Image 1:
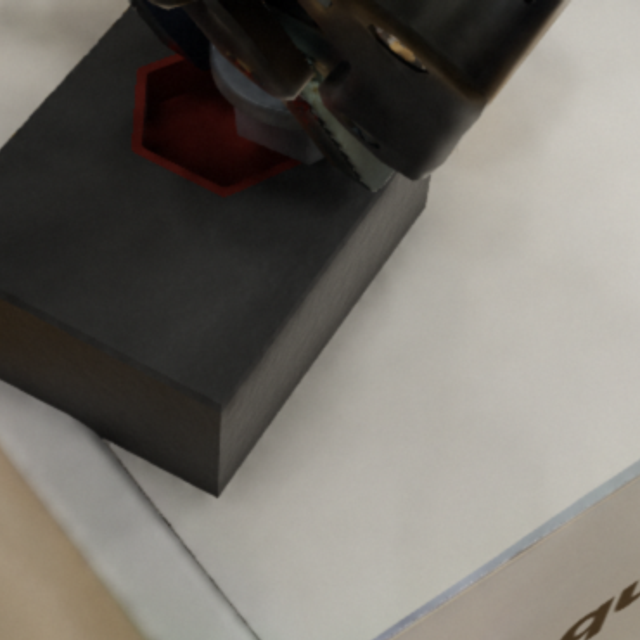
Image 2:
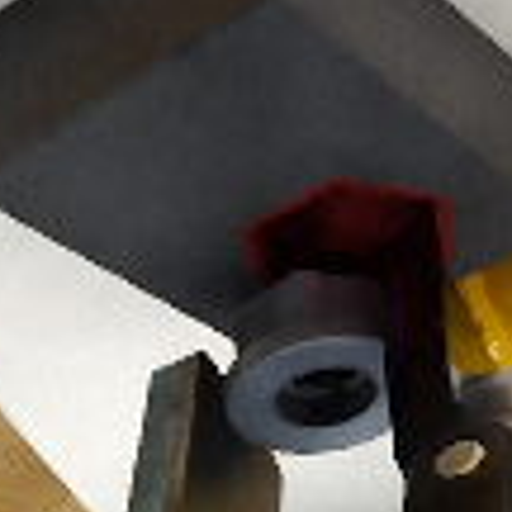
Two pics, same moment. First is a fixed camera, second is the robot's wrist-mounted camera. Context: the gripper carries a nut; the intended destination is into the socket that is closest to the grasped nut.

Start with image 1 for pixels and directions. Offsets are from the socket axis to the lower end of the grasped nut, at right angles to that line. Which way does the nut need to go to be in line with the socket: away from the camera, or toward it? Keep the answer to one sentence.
It needs to go away from the camera.
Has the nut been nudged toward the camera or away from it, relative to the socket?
Toward it
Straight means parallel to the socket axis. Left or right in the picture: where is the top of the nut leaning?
Left
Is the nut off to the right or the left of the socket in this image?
The right
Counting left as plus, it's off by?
-10.6 mm
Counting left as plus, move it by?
10.6 mm
